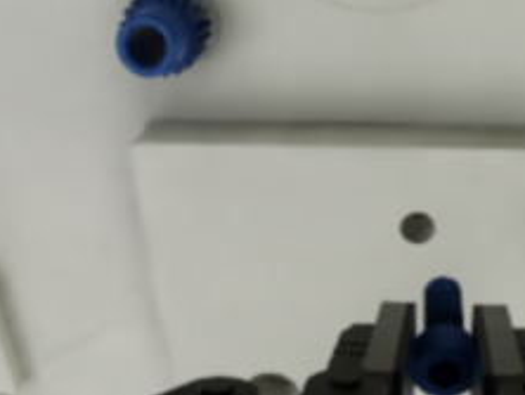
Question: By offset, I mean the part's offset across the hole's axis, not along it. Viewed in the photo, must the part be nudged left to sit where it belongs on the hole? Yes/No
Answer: Yes
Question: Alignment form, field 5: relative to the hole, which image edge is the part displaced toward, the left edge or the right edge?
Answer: Right edge
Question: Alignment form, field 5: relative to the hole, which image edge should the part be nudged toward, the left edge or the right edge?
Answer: Left edge
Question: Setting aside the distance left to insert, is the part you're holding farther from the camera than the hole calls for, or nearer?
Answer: Nearer
